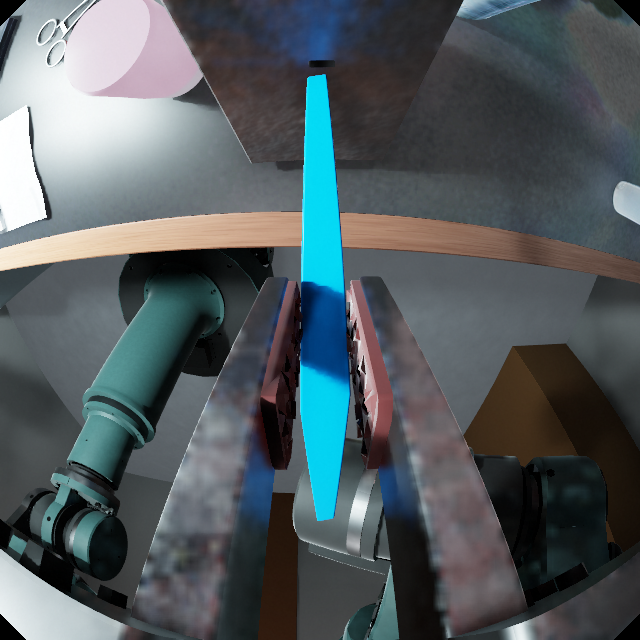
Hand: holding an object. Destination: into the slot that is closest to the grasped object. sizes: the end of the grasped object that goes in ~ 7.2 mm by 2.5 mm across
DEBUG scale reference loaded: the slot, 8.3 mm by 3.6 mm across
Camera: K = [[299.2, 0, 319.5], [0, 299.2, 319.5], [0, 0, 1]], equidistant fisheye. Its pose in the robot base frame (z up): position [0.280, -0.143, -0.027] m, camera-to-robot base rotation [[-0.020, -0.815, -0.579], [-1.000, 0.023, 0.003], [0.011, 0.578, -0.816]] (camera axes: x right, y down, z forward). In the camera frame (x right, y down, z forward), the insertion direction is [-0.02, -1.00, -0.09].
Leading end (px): [317, 76]
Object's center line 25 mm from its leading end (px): [319, 138]
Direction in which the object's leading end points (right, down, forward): [-0.02, -1.00, -0.06]
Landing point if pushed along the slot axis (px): [316, 69]
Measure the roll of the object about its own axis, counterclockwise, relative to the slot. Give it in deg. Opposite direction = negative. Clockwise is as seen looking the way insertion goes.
0.8
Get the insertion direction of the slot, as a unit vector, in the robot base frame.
[0.87, 0.00, -0.50]
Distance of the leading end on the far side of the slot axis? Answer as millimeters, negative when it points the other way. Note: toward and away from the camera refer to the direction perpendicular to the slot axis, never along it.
2.9
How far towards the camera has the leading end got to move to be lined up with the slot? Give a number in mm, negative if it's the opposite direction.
2.9
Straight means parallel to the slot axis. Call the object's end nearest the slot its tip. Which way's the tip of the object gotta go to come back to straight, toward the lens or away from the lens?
Toward
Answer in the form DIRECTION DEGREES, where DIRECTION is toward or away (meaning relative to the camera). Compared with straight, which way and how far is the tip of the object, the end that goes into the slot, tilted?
away 2.2
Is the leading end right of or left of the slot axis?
Left
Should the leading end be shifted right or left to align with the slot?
Right
